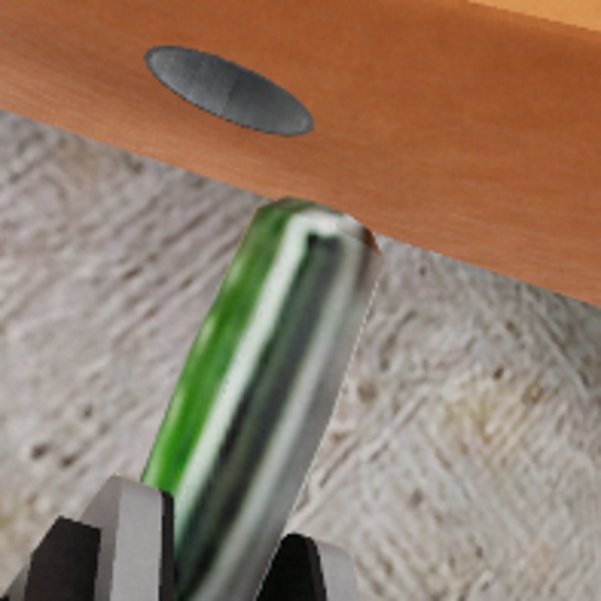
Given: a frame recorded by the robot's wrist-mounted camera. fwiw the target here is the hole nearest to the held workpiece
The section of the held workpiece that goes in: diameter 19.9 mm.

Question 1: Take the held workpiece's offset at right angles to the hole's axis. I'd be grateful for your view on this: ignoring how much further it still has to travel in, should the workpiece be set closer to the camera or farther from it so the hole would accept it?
closer

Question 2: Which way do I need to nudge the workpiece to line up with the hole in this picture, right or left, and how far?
Left, 19 mm
